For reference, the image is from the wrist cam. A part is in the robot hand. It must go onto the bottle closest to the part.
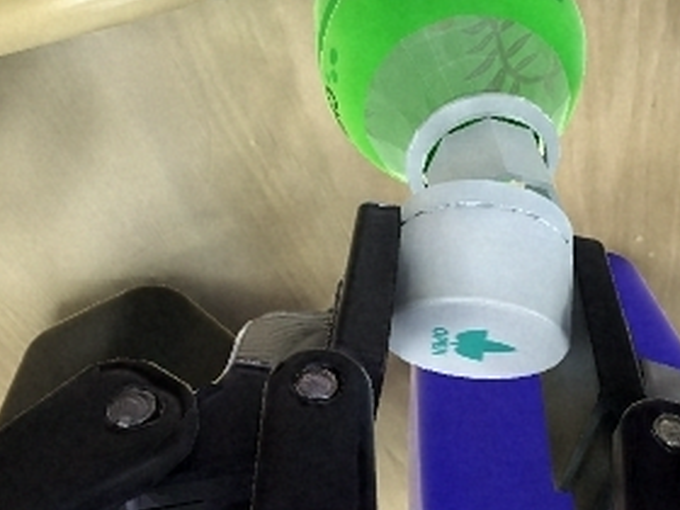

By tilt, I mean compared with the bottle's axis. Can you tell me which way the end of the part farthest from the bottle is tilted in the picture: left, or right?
Left
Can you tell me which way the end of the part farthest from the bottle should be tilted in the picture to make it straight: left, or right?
Right
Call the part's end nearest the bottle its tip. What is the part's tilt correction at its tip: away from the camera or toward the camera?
The tip needs 12° away from the camera.
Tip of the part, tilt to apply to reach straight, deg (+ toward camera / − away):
-12°
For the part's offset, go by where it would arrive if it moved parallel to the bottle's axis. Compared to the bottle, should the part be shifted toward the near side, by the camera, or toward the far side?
Toward the far side, 9.0 mm.
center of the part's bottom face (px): x=483, y=231
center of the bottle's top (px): x=501, y=224
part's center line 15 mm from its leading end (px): x=476, y=311
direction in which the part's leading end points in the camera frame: [0.10, -0.85, 0.52]
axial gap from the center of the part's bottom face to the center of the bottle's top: 9.7 mm
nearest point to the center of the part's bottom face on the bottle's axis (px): x=512, y=261
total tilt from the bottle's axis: 21 degrees
